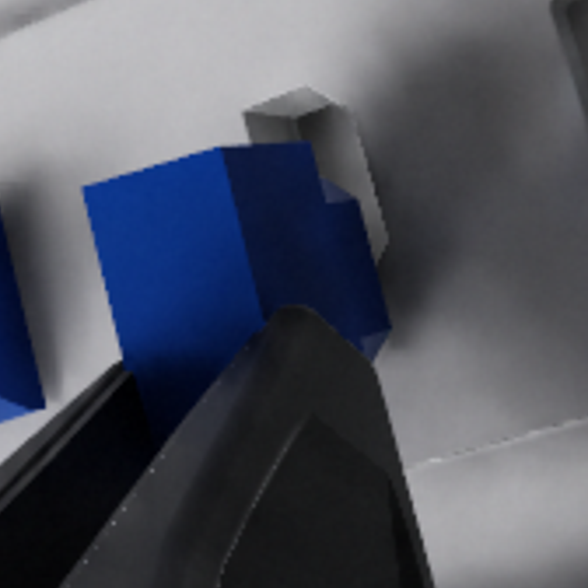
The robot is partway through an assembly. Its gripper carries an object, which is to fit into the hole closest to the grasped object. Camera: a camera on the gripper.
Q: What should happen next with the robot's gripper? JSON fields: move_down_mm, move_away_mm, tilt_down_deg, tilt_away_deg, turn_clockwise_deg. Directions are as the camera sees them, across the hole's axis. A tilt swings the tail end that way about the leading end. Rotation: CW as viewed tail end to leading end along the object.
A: {"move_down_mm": -7.0, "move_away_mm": 2.3, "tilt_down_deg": -4, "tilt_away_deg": 3, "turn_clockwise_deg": 0}
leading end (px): [330, 274]
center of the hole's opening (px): [318, 192]
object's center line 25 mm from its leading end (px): [195, 307]
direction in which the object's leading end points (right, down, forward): [0.40, 0.02, 0.92]
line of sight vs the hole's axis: 26°
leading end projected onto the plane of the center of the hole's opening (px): [342, 274]
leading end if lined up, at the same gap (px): [306, 192]
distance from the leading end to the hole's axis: 7.4 mm
